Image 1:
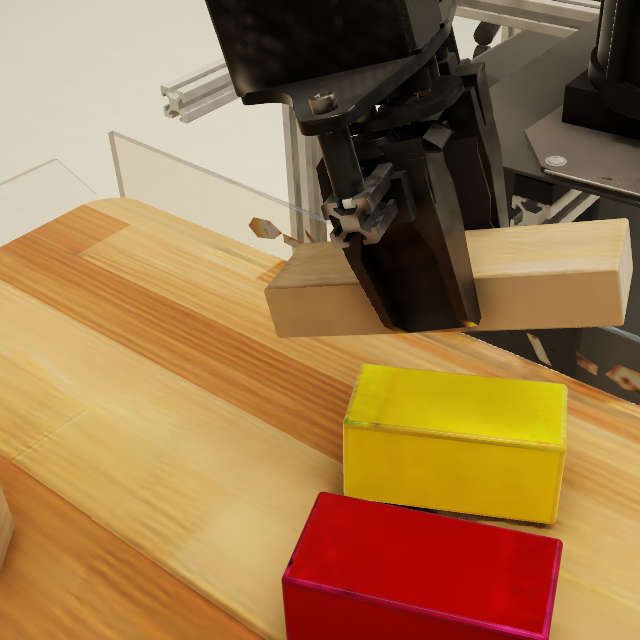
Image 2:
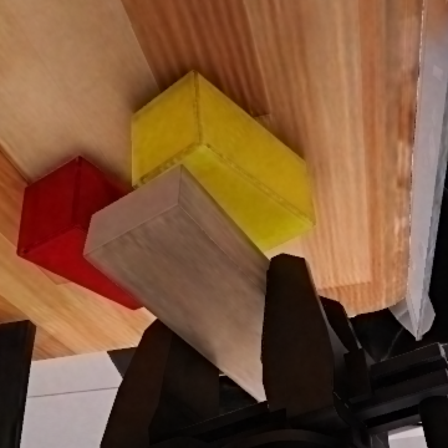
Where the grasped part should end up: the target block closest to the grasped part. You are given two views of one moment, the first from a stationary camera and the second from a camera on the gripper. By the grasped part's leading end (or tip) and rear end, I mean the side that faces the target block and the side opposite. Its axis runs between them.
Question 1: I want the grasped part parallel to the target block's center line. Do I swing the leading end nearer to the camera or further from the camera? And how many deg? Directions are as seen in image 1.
7° further
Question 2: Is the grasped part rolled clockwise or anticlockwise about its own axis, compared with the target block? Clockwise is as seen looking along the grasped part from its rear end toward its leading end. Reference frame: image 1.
Clockwise
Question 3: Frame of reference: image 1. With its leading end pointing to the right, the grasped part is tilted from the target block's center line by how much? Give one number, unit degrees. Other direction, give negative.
12
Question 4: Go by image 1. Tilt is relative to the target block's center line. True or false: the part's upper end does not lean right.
true
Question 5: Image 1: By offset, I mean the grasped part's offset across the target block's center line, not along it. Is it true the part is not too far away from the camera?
No
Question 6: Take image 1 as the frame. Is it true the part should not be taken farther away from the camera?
Yes
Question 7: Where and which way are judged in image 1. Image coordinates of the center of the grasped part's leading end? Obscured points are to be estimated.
[450, 305]
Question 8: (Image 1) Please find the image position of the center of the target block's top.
[457, 401]
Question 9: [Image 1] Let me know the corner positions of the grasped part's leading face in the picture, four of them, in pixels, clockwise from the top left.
[312, 289], [633, 271], [624, 326], [277, 338]
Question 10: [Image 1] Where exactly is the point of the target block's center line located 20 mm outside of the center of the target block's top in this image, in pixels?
[460, 344]
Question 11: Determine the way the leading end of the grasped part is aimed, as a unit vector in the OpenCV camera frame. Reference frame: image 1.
[0.23, 0.87, 0.44]
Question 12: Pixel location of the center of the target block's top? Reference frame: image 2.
[230, 210]
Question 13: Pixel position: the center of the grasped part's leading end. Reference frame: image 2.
[237, 290]
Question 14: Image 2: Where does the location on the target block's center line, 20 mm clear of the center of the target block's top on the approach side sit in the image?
[235, 265]
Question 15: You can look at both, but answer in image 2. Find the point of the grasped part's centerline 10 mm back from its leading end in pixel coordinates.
[237, 318]
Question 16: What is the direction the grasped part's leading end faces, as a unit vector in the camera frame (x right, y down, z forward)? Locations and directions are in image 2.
[0.02, -0.72, 0.69]
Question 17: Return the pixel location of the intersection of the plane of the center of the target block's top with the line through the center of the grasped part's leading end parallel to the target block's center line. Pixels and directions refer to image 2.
[230, 202]
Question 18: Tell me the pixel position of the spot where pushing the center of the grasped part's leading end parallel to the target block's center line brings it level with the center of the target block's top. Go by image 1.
[446, 395]
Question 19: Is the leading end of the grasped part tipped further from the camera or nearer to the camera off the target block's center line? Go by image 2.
Further
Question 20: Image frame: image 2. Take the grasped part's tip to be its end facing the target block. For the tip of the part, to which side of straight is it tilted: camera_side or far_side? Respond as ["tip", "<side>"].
["tip", "far_side"]
